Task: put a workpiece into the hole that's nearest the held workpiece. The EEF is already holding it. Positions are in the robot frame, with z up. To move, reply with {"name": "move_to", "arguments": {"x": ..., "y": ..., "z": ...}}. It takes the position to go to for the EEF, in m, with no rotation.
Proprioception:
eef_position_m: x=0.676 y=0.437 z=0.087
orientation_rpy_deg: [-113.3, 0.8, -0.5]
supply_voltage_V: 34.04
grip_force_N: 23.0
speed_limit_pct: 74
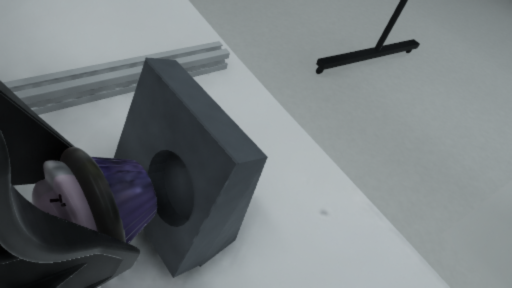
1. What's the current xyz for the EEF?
x=0.676 y=0.437 z=0.087
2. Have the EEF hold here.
{"name": "move_to", "arguments": {"x": 0.676, "y": 0.437, "z": 0.087}}
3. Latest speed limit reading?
74%
